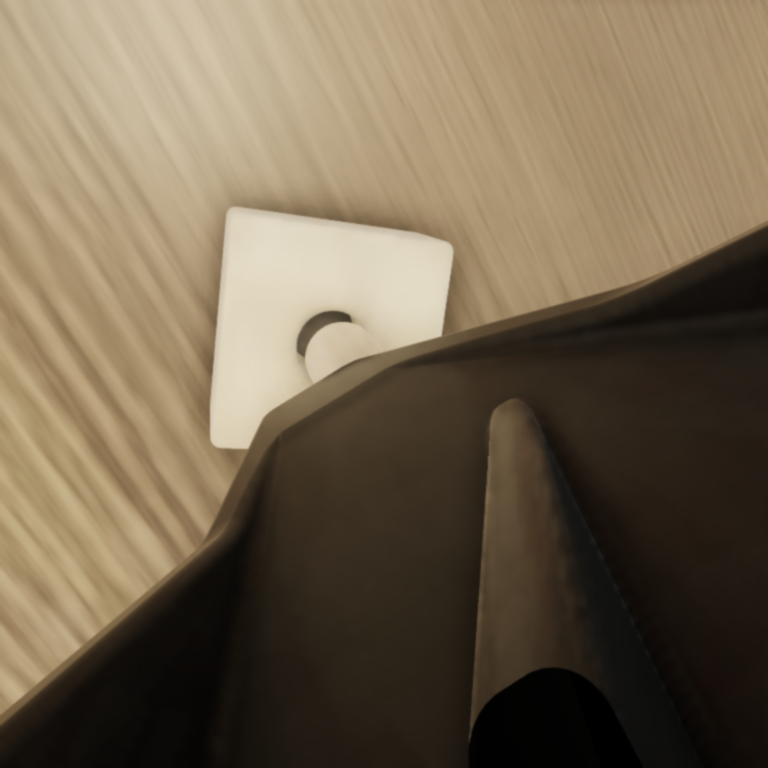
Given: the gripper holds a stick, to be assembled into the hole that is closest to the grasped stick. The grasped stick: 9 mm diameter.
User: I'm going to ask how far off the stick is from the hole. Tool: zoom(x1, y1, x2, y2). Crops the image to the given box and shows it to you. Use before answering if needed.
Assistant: zoom(240, 260, 390, 410)
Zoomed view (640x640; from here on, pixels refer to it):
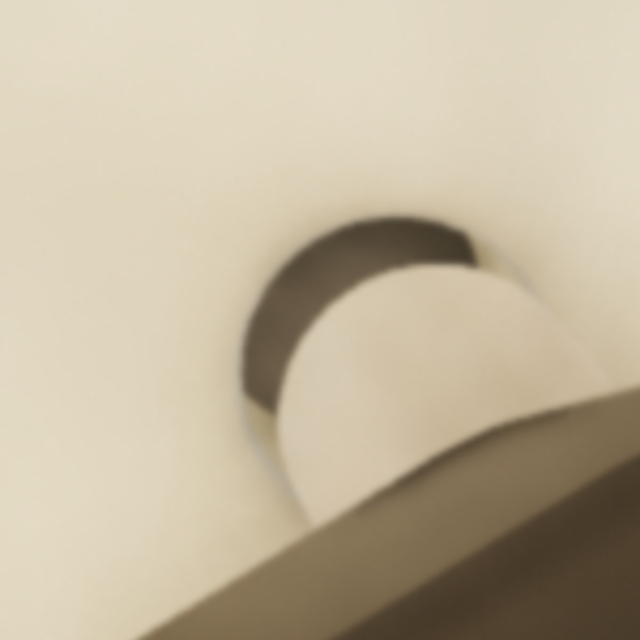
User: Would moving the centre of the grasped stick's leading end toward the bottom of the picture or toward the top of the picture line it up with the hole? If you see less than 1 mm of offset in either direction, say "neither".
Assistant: neither
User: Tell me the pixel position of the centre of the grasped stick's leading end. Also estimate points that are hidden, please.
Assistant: (428, 410)
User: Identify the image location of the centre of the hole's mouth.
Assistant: (398, 375)
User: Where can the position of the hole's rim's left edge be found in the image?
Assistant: (240, 381)
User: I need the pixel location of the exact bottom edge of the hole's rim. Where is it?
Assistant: (401, 528)
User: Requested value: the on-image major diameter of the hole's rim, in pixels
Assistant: 315
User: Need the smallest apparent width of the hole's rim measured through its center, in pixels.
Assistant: 302
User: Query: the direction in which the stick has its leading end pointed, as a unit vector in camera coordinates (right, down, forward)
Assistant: [-0.24, -0.32, 0.92]
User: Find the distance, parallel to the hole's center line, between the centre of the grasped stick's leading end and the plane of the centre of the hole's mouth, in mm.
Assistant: Can't tell exactly when looking along the axis: roughly 0 to 11 mm. A look from the side would settle it.
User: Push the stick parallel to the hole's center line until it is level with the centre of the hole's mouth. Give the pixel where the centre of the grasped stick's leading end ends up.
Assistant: (406, 379)
